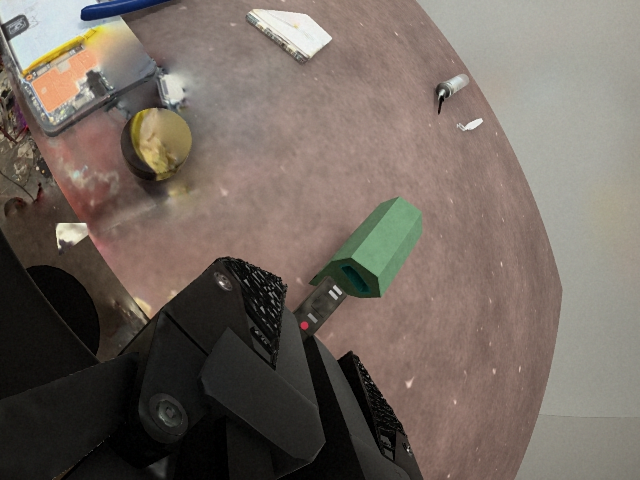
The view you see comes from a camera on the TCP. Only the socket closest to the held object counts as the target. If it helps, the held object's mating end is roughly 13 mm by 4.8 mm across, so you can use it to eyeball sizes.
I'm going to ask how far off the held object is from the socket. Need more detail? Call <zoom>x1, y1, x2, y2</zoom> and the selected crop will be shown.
<zoom>270, 230, 410, 370</zoom>
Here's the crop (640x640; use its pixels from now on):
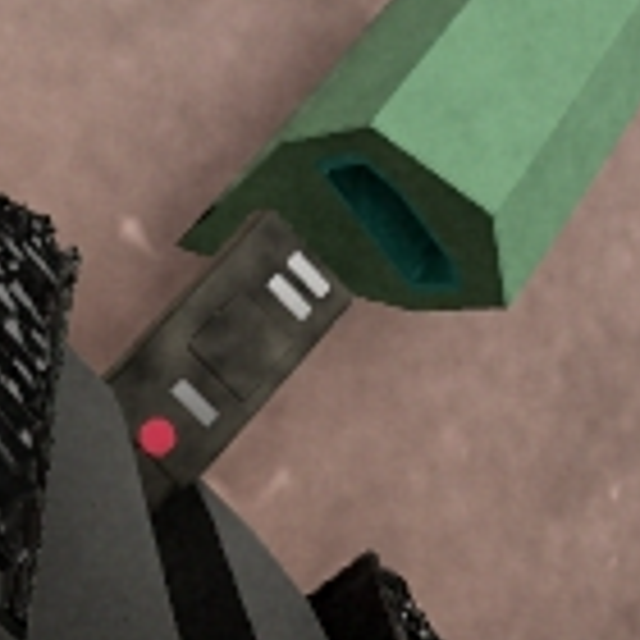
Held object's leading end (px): (307, 253)
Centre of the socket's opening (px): (393, 225)
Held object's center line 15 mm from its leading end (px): (208, 363)
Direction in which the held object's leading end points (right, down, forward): [0.64, -0.65, 0.41]
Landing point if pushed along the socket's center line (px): (359, 187)
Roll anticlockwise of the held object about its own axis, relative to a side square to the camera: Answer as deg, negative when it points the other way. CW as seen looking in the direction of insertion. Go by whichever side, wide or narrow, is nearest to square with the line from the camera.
-16
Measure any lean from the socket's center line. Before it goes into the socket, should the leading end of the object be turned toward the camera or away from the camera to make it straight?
away
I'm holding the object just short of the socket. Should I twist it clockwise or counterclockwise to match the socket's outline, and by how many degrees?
Clockwise, 9 degrees.
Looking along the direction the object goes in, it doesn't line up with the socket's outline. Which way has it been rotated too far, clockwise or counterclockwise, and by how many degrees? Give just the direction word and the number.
counterclockwise 9
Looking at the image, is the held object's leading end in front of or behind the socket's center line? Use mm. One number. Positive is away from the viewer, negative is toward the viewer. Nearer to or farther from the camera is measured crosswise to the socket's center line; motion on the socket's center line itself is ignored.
-1.9
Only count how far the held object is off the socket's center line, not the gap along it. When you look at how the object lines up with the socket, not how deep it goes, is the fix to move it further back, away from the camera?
Yes
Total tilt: 8°
